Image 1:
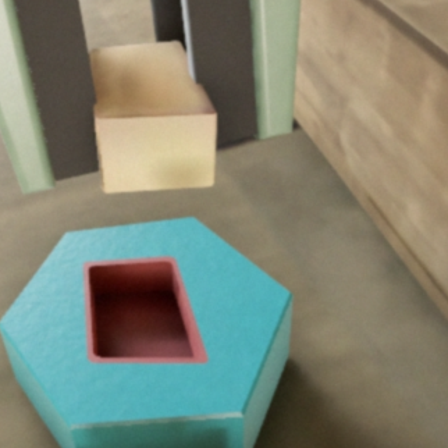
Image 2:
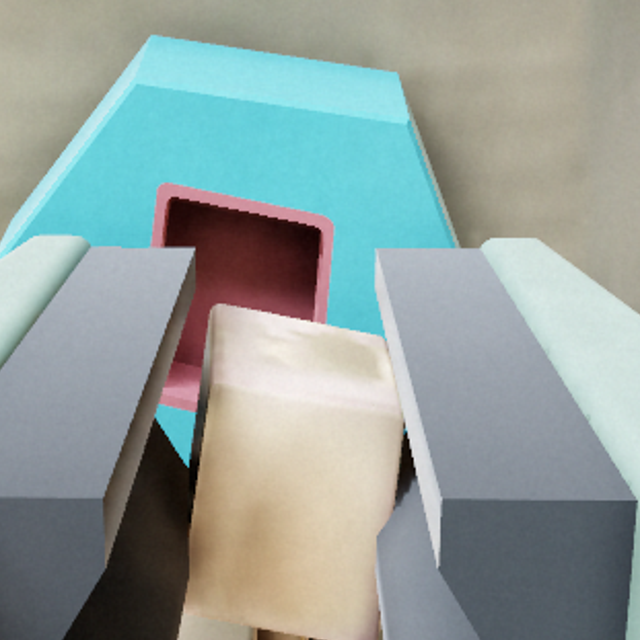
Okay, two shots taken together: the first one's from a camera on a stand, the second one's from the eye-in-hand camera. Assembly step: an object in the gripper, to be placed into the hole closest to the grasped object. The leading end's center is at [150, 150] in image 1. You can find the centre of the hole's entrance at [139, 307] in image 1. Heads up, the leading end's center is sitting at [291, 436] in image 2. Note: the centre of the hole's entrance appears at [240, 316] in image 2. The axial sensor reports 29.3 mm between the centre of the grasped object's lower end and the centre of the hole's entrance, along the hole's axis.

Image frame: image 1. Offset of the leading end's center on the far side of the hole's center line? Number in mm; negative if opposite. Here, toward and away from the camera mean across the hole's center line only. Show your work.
Image 1: leading end at [150, 150], hole at [139, 307]
Image 2: leading end at [291, 436], hole at [240, 316]
Let g be the gap along the axis, d the offset away from image 1's camera, and s the offset to the right in image 1
s ≈ 4.3 mm
In image 1 it looks 22.2 mm out along the axis: 0.66 g + 0.75 d - 0.02 s = 22.2
In image 2 it looks 8.8 mm out along the axis: 0.41 g - 0.91 d + 0.08 s = 8.8
Solving: g = 29.3 mm, d = 3.9 mm
Final answer: 3.9

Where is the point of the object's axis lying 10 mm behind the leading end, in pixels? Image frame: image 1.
[143, 91]

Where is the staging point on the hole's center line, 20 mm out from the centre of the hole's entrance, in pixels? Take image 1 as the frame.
[128, 219]

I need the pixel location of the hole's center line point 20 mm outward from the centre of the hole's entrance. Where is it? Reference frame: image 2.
[231, 414]

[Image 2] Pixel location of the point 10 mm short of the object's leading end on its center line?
[290, 504]

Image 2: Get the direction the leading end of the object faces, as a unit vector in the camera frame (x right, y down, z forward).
[0.01, -0.45, 0.89]

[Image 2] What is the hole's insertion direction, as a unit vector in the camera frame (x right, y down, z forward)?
[0.00, -0.46, 0.89]

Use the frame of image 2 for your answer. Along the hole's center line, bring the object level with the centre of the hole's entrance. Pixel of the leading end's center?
[292, 286]

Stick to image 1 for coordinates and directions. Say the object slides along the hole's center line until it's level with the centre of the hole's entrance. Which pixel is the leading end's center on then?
[163, 287]

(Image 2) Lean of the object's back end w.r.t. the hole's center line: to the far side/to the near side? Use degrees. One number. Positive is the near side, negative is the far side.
1
